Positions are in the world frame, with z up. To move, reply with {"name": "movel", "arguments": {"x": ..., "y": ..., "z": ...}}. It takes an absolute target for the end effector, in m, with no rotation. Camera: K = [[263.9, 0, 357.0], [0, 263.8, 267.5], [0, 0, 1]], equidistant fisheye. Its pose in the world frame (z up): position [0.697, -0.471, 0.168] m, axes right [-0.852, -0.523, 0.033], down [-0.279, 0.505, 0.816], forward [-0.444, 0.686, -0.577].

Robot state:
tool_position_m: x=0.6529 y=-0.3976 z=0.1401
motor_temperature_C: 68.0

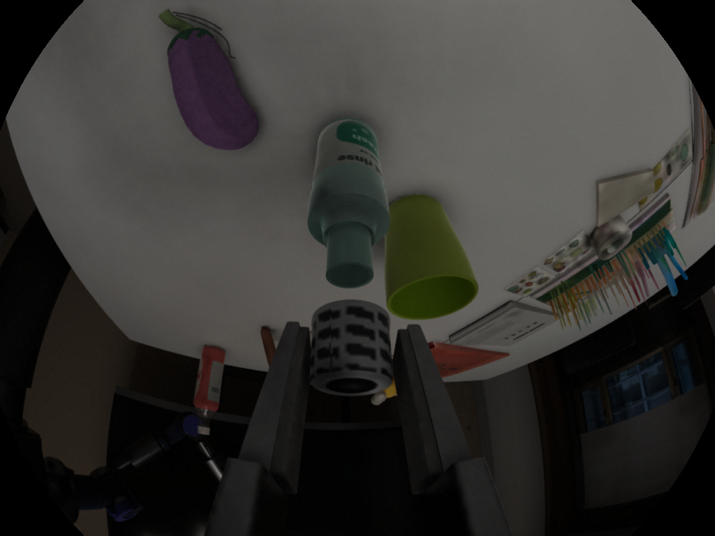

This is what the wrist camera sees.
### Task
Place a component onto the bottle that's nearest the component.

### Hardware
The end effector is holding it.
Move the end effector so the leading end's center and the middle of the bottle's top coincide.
{"name": "movel", "arguments": {"x": 0.6495, "y": -0.3917, "z": 0.1161}}
